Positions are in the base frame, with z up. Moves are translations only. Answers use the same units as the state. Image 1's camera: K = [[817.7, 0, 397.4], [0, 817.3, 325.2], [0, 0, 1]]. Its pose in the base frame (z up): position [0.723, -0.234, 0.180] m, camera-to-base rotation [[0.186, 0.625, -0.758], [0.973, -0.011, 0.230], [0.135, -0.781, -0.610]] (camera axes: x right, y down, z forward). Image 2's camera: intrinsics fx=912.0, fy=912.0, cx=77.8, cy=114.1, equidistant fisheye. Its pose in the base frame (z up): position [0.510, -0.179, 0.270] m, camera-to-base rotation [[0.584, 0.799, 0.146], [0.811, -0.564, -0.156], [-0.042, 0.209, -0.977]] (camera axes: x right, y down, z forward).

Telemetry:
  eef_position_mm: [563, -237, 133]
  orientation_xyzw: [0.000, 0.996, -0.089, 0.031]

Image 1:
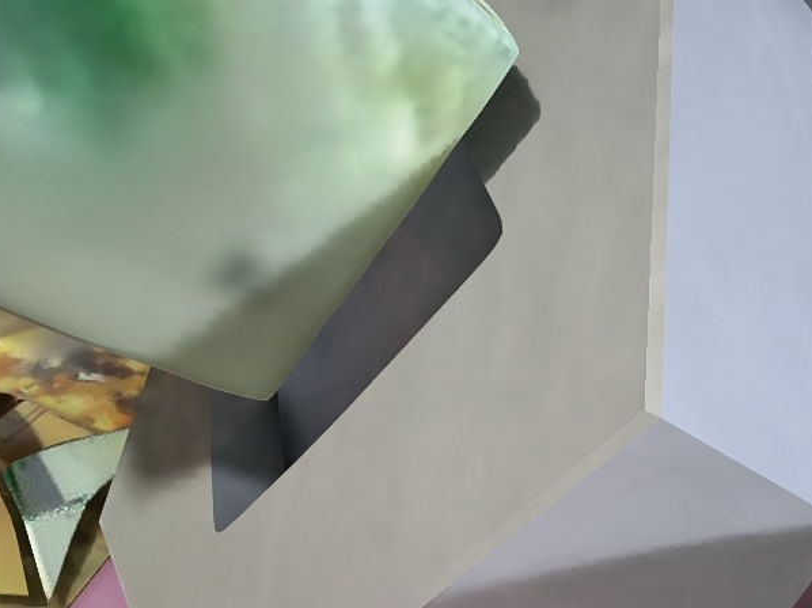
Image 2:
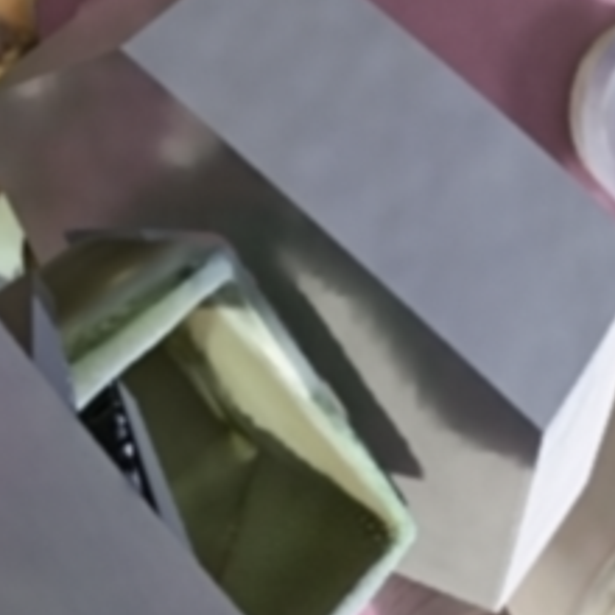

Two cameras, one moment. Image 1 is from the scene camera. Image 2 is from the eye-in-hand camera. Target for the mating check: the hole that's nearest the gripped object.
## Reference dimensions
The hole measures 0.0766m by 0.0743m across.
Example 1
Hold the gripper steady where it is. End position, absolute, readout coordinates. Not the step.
[563, -237, 133]
